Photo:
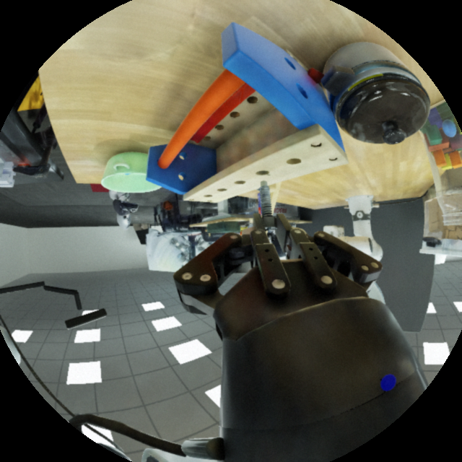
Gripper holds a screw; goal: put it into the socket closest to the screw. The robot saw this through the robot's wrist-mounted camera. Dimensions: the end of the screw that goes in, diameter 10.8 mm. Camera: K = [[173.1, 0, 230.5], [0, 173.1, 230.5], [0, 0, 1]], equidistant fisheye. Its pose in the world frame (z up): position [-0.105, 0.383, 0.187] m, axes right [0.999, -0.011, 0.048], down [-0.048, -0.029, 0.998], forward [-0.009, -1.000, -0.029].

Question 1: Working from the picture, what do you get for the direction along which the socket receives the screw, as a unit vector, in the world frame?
[0.00, 0.00, -1.00]
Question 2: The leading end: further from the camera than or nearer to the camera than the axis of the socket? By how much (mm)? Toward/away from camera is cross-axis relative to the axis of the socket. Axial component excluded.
Unclear from this view: probably between 12.0 mm nearer and 2.0 mm further. A closer look or another angle would help.
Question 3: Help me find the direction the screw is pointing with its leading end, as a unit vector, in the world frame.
[0.01, -0.17, -0.99]
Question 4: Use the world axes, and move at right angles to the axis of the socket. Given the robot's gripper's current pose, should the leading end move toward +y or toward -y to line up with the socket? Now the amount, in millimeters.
Hard to tell from this view: somewhere between 9.0 mm -y and 3.0 mm +y. I'd look again from closer, or from another side.
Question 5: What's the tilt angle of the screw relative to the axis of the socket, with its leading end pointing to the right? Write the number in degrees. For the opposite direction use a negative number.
-1
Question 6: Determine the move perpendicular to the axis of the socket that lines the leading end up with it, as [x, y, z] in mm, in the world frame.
[-0.2, -0.5, 0.0]
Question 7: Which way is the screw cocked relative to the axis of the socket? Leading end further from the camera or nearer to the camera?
further
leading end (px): [263, 181]
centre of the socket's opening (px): [262, 173]
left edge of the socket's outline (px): [255, 173]
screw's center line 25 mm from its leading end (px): [266, 203]
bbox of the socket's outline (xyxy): [256, 170, 269, 175]
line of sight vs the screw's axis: 63 deg
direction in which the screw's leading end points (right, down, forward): [-0.03, -0.98, 0.20]
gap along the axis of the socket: 10.3 mm
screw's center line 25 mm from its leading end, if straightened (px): [265, 204]
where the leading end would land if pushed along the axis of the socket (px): [262, 172]
